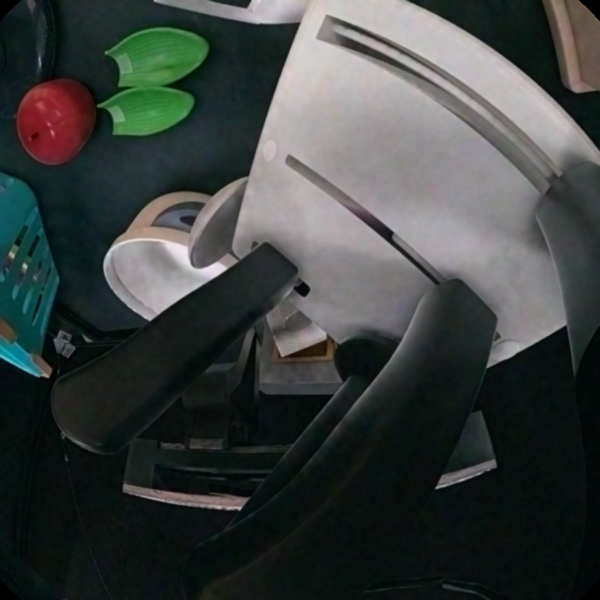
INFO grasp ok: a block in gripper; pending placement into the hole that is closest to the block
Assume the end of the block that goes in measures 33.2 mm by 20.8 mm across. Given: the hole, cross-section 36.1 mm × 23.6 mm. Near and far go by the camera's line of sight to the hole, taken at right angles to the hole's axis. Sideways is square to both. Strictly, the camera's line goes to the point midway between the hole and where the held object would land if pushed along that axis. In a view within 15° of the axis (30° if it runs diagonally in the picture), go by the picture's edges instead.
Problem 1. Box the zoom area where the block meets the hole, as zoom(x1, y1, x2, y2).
zoom(260, 280, 360, 380)
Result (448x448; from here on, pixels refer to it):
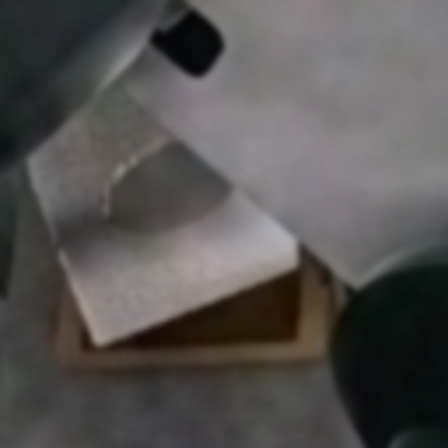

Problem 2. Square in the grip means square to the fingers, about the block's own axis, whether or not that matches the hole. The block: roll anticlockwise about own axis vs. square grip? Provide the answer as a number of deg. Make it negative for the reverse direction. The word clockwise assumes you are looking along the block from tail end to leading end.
17.6

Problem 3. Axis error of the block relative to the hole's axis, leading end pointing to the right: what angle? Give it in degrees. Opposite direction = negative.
-11.8

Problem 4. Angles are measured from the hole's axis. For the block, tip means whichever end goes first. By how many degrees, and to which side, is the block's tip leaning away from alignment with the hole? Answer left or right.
11.8 degrees, left

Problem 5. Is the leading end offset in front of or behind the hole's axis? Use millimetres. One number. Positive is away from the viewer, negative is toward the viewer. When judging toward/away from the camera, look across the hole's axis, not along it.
-0.1

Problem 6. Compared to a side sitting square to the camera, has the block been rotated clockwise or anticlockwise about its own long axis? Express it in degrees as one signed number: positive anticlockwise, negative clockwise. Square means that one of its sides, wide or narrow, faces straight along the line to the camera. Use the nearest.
10.0

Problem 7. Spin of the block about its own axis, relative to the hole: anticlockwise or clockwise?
anticlockwise
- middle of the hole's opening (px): [192, 279]
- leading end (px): [175, 255]
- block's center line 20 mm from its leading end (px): [159, 183]
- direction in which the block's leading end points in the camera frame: [0.12, 0.62, 0.78]
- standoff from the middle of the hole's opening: 8.5 mm
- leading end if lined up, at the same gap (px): [174, 255]
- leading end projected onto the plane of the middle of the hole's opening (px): [193, 279]
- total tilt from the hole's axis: 12.5 deg
